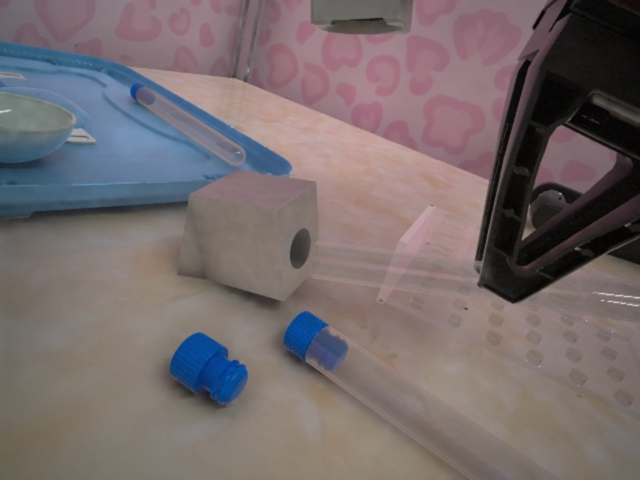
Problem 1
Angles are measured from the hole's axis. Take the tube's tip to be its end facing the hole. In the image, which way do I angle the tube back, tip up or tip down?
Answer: Tip up
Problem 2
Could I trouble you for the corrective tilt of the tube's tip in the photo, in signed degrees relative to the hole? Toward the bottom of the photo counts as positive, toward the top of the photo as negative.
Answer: -5°
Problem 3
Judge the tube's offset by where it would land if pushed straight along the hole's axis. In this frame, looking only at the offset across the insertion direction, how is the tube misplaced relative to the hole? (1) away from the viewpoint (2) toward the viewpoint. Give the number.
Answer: 1
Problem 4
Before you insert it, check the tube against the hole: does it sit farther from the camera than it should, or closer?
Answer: Farther
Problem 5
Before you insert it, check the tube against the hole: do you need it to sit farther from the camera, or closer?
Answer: Closer
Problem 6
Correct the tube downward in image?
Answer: No
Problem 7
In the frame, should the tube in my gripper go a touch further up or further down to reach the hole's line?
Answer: up
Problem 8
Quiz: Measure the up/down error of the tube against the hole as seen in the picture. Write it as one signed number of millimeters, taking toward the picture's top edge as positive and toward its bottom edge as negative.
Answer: -3 mm
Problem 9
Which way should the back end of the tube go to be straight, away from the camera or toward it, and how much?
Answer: Toward the camera, 11 degrees.
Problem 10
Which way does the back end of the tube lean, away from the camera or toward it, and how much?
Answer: Away from the camera, 11 degrees.
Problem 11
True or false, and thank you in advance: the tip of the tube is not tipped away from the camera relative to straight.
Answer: True
